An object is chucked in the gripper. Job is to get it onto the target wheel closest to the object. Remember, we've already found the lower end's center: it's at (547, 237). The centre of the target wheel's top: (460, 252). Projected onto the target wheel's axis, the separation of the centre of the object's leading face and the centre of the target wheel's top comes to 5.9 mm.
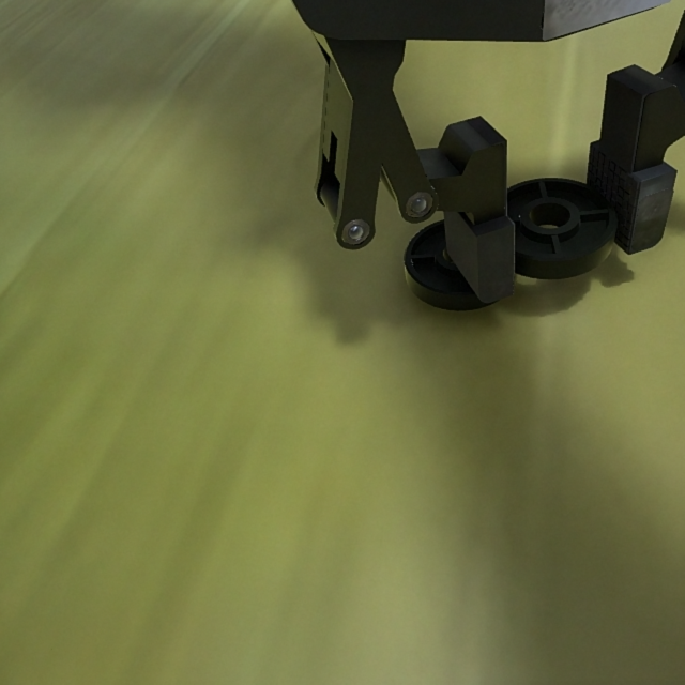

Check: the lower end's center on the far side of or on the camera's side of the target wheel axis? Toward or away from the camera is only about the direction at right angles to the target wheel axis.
Camera's side
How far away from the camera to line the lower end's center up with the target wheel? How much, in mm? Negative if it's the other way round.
1
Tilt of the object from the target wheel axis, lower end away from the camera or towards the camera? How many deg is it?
0.7° away
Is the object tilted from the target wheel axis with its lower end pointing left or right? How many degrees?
0.7° right
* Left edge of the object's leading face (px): (484, 236)
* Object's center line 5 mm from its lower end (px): (549, 219)
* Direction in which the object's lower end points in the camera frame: [0.17, 0.62, 0.76]
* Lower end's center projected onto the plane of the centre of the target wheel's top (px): (544, 257)
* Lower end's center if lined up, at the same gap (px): (460, 233)
